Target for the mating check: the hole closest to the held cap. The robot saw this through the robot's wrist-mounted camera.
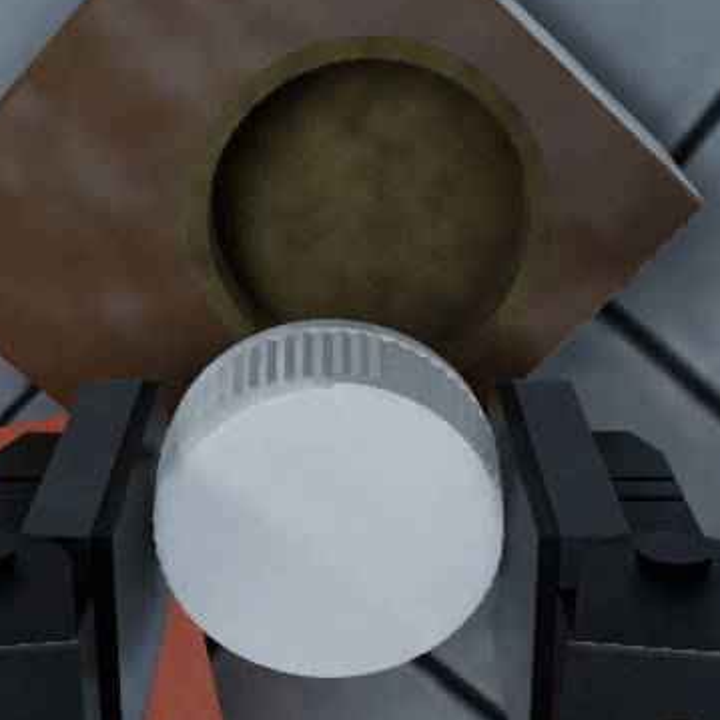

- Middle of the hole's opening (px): (368, 221)
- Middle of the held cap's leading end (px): (329, 469)
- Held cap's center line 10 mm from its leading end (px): (329, 526)
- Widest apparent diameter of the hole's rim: 323 px
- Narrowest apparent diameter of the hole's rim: 313 px
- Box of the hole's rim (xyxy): [208, 59, 530, 373]
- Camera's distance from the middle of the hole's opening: 17.4 cm
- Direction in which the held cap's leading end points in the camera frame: [0.01, -0.48, 0.88]
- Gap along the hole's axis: 21 mm
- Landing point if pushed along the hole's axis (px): (329, 386)
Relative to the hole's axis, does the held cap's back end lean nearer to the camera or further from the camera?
Further
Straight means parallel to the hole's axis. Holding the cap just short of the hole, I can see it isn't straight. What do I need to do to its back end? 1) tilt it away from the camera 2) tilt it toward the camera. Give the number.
2
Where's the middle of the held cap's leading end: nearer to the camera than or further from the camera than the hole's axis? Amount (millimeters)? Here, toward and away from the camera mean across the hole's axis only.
Further, 17 mm
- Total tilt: 6°
